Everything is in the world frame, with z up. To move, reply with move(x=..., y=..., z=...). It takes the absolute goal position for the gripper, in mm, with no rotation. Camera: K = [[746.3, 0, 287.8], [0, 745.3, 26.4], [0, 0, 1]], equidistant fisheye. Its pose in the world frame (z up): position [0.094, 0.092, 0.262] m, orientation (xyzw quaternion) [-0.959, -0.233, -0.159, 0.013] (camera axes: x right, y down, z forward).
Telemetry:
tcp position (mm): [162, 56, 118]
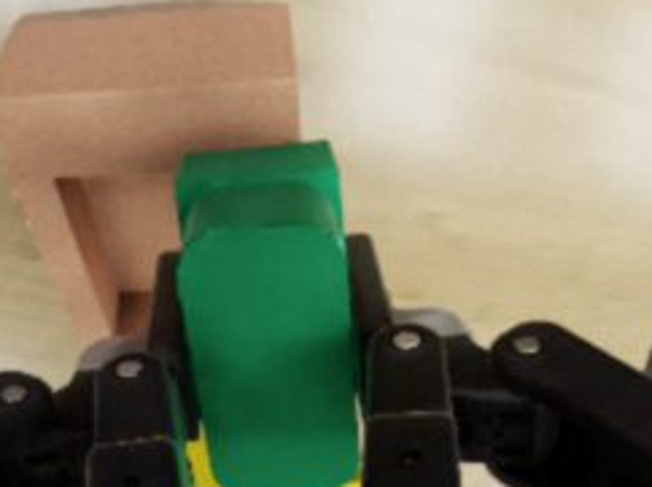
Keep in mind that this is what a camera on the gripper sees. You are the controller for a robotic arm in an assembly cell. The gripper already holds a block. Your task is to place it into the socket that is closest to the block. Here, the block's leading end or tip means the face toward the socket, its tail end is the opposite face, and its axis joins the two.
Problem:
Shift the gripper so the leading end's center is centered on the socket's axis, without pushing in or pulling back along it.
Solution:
move(x=144, y=33, z=104)
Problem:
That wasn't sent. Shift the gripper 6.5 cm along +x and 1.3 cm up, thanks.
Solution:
move(x=227, y=56, z=131)
